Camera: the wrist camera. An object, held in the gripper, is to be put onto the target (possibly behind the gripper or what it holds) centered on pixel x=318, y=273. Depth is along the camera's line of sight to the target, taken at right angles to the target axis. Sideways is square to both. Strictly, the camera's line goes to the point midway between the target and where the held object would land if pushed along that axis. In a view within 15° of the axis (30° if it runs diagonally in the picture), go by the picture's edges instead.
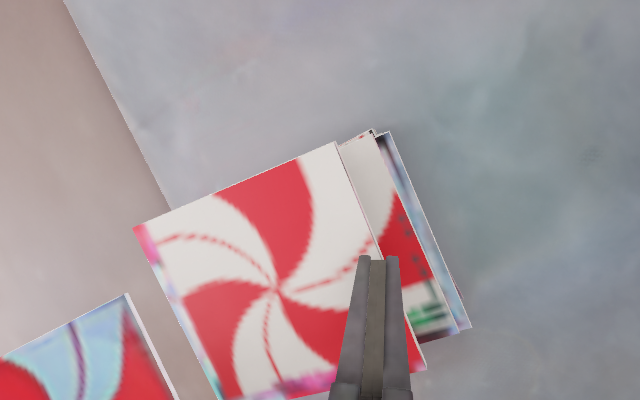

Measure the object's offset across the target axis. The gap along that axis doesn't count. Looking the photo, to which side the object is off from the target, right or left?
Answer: Left

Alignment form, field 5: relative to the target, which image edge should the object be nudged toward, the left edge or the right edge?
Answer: Right edge

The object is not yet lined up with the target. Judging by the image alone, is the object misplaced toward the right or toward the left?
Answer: Toward the left

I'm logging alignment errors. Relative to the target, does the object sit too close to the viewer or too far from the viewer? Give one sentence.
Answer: It sits too far from the viewer.

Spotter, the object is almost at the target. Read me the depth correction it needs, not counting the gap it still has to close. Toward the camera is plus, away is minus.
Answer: +8 mm

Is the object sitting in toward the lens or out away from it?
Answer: out

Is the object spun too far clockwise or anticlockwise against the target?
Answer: clockwise
